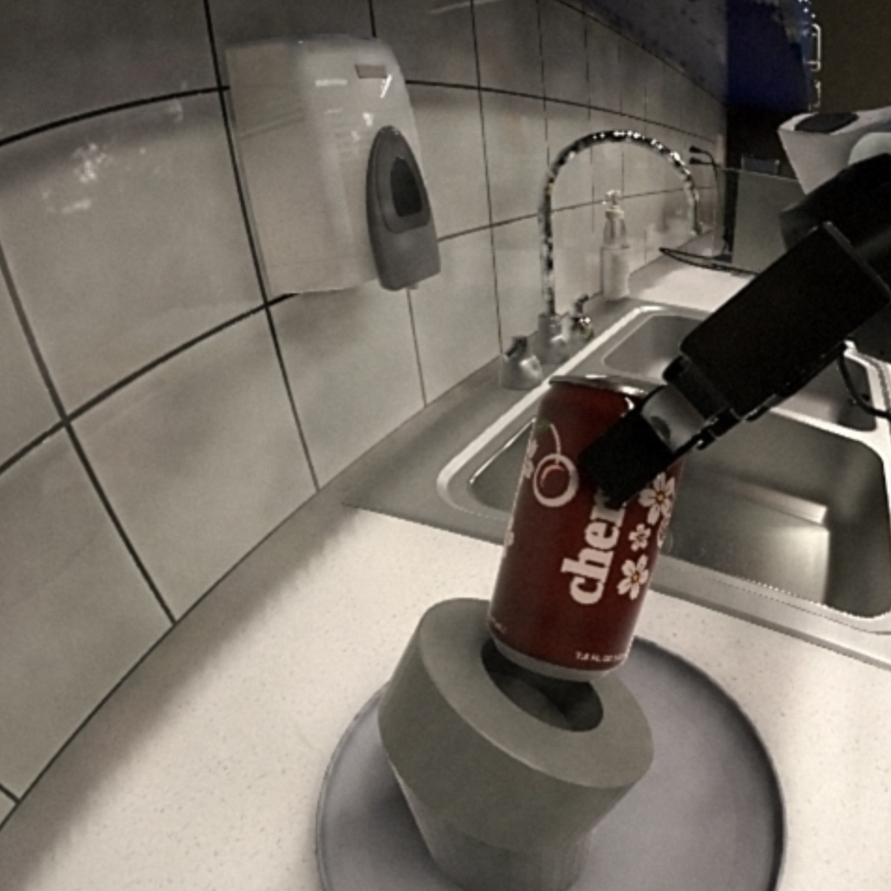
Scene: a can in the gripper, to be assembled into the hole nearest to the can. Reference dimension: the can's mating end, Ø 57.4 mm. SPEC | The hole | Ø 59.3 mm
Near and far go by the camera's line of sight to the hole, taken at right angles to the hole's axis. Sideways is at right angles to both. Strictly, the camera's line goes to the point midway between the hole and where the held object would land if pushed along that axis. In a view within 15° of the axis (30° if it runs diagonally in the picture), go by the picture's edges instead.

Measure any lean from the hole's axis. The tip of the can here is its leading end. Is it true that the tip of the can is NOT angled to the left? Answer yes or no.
yes
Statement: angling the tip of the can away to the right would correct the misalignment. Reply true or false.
false
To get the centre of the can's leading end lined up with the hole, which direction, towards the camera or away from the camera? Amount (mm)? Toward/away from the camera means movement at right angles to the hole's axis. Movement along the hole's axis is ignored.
5.4 mm away
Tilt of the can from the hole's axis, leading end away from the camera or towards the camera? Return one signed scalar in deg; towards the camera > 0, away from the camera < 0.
+5
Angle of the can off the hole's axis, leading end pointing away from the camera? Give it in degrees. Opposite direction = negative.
-5
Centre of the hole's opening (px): (544, 680)
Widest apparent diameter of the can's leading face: 117 px
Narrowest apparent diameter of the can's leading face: 38 px
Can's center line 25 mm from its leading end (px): (567, 597)
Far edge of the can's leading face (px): (563, 641)
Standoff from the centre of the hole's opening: 13.5 mm
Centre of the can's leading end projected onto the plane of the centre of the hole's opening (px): (534, 681)
